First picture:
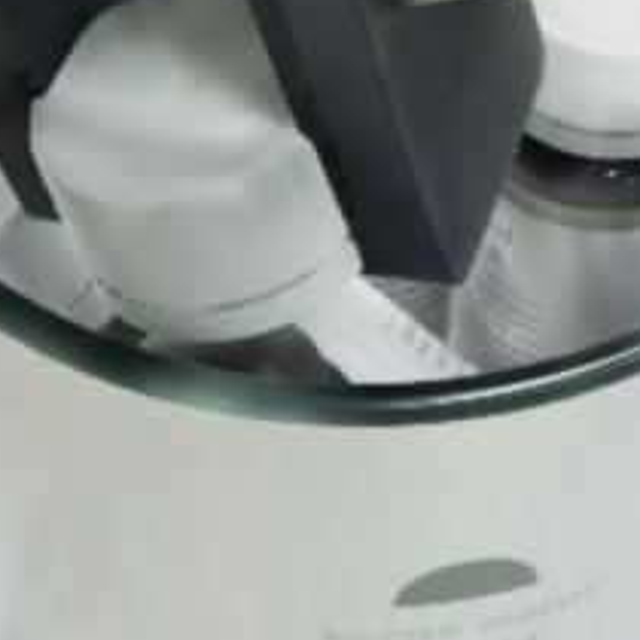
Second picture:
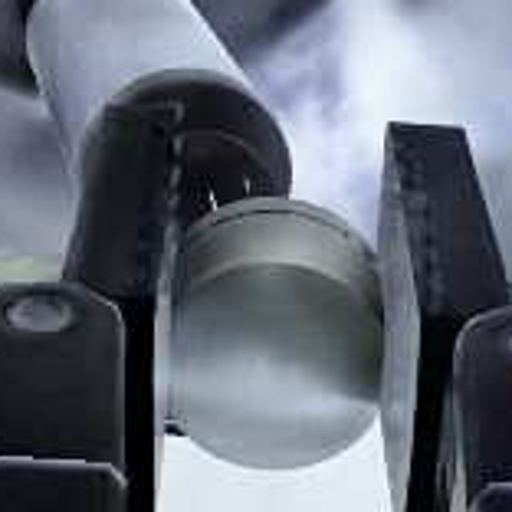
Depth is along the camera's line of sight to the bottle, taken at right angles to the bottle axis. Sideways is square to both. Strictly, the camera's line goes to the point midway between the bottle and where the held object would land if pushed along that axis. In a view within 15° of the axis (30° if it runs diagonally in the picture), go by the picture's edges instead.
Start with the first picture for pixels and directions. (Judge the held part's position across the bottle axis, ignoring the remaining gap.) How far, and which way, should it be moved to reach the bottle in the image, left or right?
2 mm left
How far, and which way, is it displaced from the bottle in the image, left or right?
2 mm right
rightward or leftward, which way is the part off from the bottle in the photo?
rightward
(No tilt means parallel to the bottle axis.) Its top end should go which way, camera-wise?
Toward the camera.
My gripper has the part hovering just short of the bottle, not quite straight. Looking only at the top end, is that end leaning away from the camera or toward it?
Away from the camera.
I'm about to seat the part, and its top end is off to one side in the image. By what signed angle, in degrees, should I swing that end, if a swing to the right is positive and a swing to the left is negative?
13°
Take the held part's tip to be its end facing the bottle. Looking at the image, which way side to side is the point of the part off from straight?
Right
